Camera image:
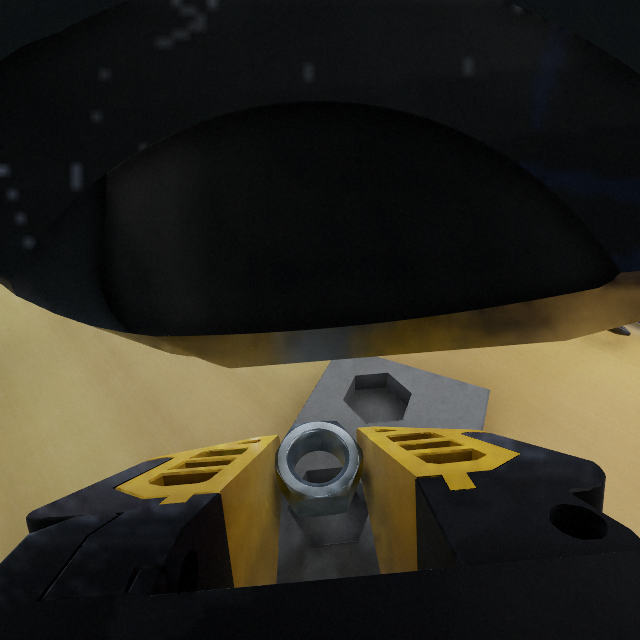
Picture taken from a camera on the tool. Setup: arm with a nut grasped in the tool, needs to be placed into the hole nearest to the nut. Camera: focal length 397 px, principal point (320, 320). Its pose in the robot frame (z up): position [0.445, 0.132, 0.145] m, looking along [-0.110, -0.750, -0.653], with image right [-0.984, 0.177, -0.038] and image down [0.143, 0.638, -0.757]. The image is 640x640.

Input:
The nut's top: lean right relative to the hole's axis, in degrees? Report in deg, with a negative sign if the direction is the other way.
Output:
+1
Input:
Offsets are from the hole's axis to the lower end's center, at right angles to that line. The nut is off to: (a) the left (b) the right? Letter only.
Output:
a
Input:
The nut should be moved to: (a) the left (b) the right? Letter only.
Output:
b
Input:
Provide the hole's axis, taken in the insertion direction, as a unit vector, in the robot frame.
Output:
[0.00, 0.00, -1.00]
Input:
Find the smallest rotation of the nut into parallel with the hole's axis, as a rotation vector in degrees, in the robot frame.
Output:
[1, 1, 0]
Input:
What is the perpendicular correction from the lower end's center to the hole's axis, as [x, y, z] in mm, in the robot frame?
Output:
[-3.0, 0.3, 0.0]
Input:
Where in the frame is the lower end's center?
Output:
(319, 476)
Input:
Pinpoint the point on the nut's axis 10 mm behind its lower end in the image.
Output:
(318, 459)
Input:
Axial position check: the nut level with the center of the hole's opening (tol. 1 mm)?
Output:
No
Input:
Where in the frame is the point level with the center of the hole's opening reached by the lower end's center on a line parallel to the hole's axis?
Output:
(321, 504)
